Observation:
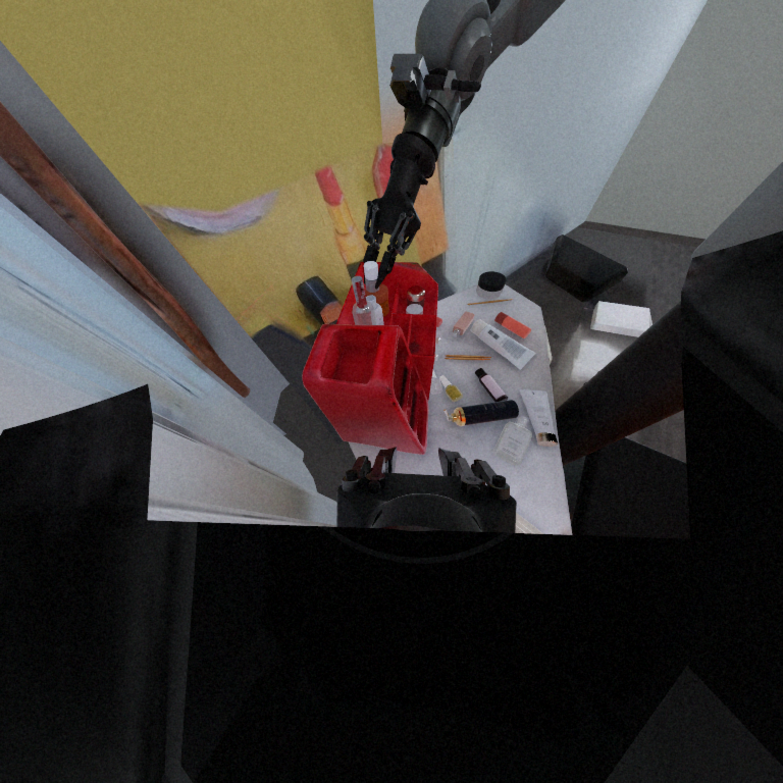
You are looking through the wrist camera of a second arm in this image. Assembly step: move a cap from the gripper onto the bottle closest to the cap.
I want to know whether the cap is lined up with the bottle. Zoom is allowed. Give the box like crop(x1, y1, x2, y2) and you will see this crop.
crop(330, 240, 440, 350)
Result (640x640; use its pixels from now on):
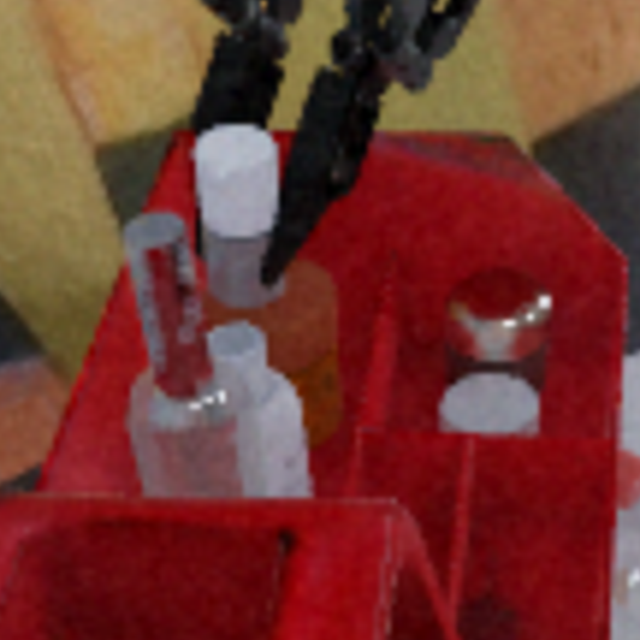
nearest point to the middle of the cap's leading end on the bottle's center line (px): (226, 297)
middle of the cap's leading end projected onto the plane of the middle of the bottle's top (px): (254, 329)
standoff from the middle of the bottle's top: 16 mm
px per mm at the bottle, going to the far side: 1.9
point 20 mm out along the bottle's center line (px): (224, 284)
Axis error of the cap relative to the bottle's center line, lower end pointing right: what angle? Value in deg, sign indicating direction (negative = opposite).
-3
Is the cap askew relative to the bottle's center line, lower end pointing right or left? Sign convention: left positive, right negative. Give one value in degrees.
3
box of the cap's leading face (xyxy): [208, 262, 286, 309]
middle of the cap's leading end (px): (247, 285)
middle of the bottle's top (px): (233, 341)
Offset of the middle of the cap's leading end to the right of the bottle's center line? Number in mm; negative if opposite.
7
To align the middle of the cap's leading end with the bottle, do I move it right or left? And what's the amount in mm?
7 mm left
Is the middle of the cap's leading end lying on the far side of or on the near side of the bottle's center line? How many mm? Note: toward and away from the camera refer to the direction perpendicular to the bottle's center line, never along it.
Hard to tell from this view: somewhere between 1 mm to the far side and 14 mm to the far side. A closer look or another angle would help.
